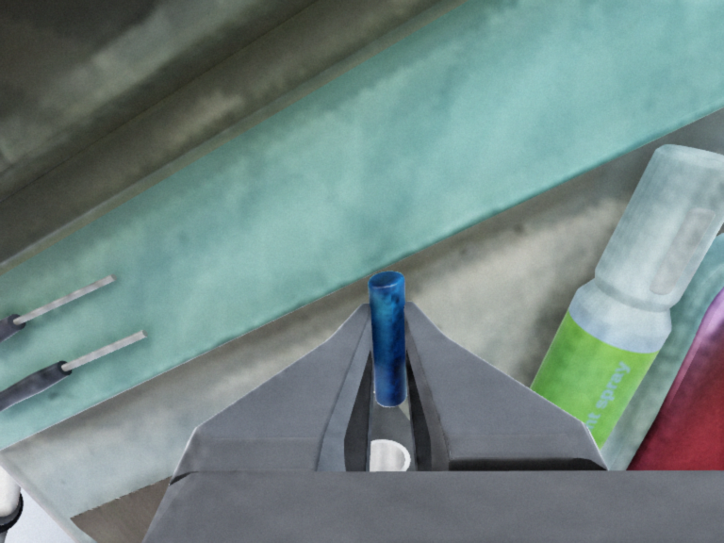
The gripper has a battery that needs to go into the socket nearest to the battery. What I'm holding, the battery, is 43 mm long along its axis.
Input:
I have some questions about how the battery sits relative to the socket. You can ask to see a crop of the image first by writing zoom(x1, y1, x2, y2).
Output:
zoom(270, 240, 510, 480)
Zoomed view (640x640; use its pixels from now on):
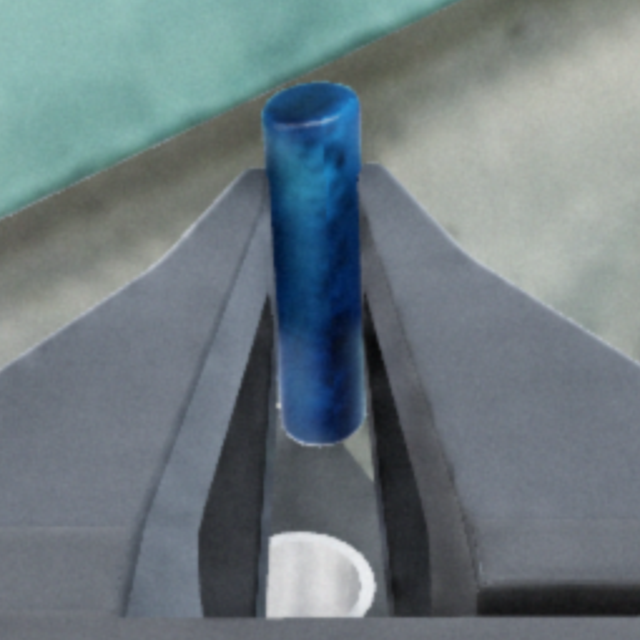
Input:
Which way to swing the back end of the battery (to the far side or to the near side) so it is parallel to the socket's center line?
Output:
Far side
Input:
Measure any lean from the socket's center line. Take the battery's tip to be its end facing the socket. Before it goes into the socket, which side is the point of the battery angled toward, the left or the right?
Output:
It's angled toward the right.
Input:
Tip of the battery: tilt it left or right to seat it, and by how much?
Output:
Left by 3°
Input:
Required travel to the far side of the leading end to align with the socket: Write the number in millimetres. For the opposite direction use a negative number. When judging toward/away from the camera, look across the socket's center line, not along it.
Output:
-3
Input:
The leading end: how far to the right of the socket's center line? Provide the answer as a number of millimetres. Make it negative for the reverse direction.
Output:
3
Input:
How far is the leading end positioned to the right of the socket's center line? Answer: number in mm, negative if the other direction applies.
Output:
3
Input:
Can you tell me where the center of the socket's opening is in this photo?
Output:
(297, 585)
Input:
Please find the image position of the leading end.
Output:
(324, 420)
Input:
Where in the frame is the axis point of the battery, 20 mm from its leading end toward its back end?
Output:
(316, 281)
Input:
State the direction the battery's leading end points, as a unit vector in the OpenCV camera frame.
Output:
[0.07, 0.90, 0.42]
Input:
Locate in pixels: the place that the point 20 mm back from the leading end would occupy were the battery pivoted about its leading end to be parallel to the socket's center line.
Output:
(326, 272)
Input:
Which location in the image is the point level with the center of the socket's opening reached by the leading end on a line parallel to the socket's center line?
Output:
(322, 571)
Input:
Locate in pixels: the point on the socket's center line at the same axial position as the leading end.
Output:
(297, 433)
